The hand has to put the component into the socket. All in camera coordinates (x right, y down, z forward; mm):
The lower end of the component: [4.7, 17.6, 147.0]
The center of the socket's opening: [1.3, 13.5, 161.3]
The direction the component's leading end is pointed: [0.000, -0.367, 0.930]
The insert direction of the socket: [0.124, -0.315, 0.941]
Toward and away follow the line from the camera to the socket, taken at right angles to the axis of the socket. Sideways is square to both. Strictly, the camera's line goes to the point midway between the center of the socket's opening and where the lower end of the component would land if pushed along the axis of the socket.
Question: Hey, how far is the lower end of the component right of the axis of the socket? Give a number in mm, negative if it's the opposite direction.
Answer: 4.9

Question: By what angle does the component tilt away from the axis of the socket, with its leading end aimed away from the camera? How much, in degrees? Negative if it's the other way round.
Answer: -1

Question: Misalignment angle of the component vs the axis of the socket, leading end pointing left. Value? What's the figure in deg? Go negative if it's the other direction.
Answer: 8
